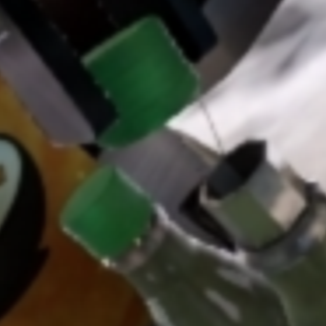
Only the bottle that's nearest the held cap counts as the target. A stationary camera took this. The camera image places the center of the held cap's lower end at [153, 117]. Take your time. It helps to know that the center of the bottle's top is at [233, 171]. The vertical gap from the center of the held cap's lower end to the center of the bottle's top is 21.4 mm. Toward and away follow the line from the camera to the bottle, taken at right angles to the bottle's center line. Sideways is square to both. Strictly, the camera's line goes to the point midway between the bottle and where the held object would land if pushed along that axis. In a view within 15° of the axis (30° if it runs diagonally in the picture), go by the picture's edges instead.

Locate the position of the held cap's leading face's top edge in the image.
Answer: [202, 85]

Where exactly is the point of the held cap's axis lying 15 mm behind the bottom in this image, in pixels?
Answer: [113, 59]

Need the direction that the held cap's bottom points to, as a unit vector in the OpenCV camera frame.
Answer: [0.59, 0.76, 0.27]

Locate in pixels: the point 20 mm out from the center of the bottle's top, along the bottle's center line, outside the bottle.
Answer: [172, 108]

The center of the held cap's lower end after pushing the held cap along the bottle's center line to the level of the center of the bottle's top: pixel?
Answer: [218, 183]

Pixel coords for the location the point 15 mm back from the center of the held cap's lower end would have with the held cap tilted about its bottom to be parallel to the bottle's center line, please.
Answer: [102, 69]

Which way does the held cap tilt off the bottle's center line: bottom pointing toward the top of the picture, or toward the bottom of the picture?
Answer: down

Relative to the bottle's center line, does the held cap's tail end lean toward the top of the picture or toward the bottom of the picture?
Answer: up

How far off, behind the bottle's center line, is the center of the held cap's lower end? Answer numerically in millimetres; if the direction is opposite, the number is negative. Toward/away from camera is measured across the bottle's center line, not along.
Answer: 0.7

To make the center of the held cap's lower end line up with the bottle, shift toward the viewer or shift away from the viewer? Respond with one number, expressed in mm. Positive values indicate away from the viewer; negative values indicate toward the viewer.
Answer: -0.7
